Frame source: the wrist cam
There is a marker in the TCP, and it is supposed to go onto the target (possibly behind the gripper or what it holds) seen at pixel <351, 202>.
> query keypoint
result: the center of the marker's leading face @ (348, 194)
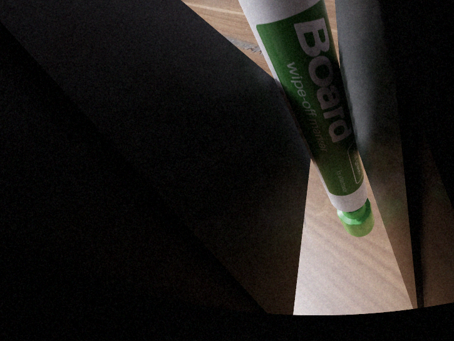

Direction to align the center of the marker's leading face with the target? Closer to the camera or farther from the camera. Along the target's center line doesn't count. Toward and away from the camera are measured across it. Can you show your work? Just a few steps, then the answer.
Lower end at (348, 194), target at (351, 202)
Gap along the axis ≈ 4.6 mm
Pushed straight on, it lands at (349, 198)
Its miss has a component of 4.4 px farther from the camera
Scale that way ≈ 2.14 px/mm
Offset = 4.4 / 2.14 = 2.1 mm
Final answer: closer
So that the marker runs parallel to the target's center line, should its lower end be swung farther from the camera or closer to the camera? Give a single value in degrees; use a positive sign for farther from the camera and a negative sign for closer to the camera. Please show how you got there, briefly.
Lower end at (348, 194)
50 mm back along its center line: (320, 111)
If it were straight, that would be at (324, 128)
The difference has a component of 18.0 px farther from the camera
At about 2.49 px/mm, that's 18.0 / 2.49 = 7.2 mm
Its upper end leans asin(7.2 / 50) = 8° that way, so its lower end points closer to the camera
Final answer: 8
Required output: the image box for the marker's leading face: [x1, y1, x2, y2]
[329, 177, 367, 212]
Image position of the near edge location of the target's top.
(355, 213)
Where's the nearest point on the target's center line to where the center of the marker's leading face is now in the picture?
(350, 198)
